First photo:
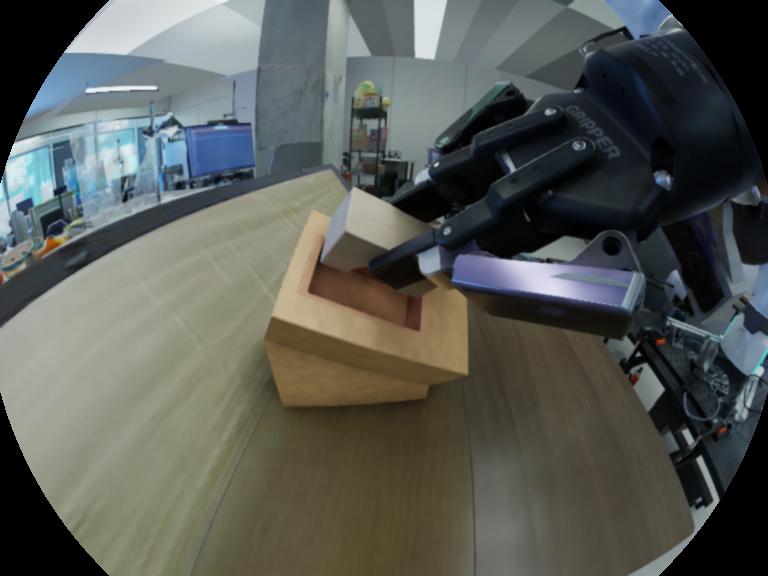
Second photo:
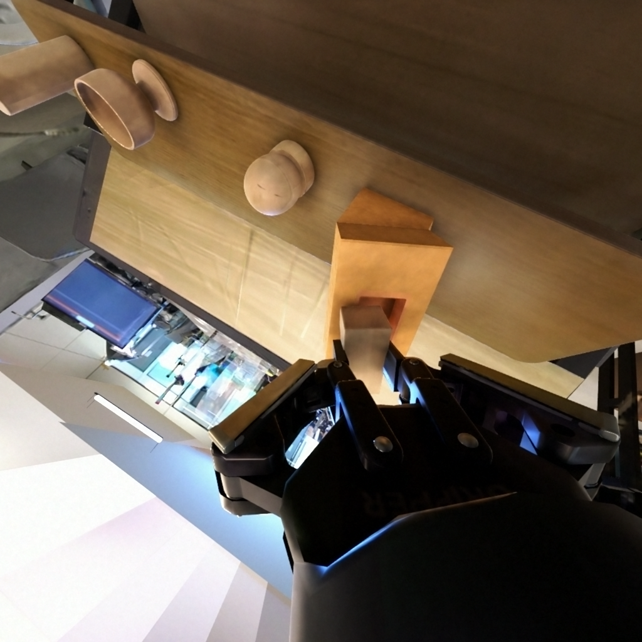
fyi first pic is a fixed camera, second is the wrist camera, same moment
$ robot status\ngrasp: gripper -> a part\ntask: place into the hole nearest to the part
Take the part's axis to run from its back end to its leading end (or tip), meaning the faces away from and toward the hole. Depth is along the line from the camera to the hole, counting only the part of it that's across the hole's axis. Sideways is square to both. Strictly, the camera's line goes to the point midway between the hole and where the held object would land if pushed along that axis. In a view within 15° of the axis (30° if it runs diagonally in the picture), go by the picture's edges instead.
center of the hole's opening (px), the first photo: (372, 286)
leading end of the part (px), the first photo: (374, 260)
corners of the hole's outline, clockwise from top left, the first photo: (323, 240), (422, 282), (420, 332), (307, 292)
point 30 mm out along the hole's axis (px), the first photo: (400, 258)
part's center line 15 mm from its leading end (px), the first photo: (389, 246)
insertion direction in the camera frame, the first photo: [-0.48, 0.43, 0.77]
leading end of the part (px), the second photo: (357, 339)
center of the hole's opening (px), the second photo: (373, 332)
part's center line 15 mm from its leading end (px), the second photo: (360, 351)
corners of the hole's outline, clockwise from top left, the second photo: (359, 296), (407, 298), (384, 361), (346, 360)
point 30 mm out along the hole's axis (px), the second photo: (382, 360)
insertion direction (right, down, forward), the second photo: [-0.01, -0.61, 0.79]
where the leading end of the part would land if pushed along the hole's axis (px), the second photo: (356, 334)
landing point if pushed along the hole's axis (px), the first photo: (370, 265)

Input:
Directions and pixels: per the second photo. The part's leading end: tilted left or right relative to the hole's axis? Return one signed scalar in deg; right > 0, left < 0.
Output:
-2.1

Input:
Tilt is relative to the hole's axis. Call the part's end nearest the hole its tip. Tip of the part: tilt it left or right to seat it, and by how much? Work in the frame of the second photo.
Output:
Right by 2.1°

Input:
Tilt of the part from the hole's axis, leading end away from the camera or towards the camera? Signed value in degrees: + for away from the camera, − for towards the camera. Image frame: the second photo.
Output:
3.9

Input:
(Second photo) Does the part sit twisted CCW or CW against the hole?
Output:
It sits twisted 5.0° CCW.

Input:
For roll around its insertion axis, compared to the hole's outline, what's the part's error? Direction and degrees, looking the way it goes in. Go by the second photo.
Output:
Counterclockwise 5.0°

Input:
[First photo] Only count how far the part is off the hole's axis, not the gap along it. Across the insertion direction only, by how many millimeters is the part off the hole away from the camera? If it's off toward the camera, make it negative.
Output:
+10 mm

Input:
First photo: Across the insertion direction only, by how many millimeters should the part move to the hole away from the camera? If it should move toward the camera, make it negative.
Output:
-10 mm
